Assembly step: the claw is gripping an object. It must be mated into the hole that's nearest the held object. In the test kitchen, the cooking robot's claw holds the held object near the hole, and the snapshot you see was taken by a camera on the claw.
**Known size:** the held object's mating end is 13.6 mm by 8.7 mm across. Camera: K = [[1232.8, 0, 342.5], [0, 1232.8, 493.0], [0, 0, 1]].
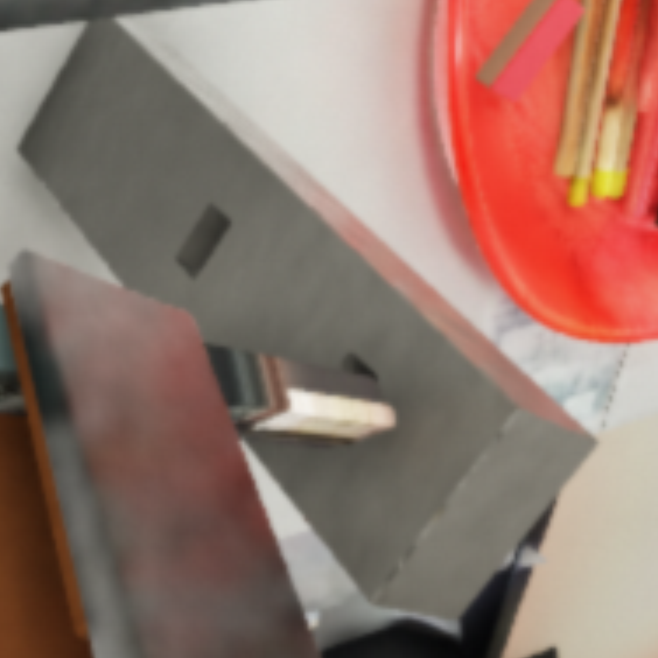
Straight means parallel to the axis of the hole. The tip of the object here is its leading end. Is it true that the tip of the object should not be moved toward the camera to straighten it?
No
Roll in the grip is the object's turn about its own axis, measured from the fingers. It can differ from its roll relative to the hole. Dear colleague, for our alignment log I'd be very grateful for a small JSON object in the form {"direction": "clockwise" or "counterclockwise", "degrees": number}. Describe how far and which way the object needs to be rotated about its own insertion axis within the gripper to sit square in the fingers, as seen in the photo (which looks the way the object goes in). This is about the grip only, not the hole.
{"direction": "counterclockwise", "degrees": 15}
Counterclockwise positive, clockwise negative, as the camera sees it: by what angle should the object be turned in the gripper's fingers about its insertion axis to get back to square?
15°
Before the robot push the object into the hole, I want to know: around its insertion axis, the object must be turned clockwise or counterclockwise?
Counterclockwise
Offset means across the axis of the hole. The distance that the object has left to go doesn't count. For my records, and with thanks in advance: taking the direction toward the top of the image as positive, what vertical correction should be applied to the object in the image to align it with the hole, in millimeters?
+2 mm
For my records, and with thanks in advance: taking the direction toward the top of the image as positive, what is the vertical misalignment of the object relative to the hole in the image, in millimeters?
-2 mm
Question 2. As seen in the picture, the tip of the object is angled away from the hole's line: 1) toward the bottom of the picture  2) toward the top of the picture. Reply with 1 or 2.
2
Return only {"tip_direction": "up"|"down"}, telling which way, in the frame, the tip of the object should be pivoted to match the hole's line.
{"tip_direction": "down"}
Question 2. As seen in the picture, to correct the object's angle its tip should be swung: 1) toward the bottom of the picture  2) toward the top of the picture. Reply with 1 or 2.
1
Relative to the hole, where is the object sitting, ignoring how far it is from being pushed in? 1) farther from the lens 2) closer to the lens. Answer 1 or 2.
2
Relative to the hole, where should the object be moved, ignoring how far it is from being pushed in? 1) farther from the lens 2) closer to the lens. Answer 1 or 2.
1
